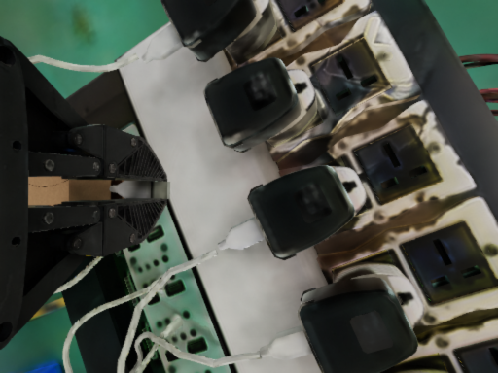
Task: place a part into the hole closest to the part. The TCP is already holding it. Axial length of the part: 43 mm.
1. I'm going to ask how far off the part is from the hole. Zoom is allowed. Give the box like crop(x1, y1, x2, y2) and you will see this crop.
crop(80, 120, 190, 230)
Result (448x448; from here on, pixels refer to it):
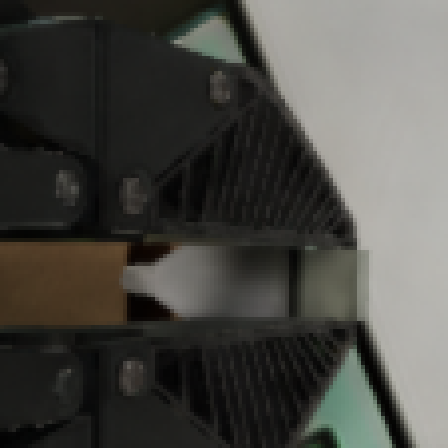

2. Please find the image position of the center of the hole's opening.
x=150, y=289

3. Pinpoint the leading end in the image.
x=129, y=279

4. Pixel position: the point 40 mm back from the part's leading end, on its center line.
x=346, y=284

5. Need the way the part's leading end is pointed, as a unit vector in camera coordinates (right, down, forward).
[-0.99, -0.02, 0.14]

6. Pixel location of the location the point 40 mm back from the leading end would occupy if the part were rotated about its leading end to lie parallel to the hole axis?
x=334, y=281

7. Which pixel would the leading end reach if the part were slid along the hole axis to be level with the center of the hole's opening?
x=112, y=279

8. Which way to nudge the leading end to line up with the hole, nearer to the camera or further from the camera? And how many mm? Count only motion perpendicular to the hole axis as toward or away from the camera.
Further, 9.4 mm

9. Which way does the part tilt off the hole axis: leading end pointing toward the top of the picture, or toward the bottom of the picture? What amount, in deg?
Up, 1°

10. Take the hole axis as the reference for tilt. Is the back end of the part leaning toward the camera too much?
No

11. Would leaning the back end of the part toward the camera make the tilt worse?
No
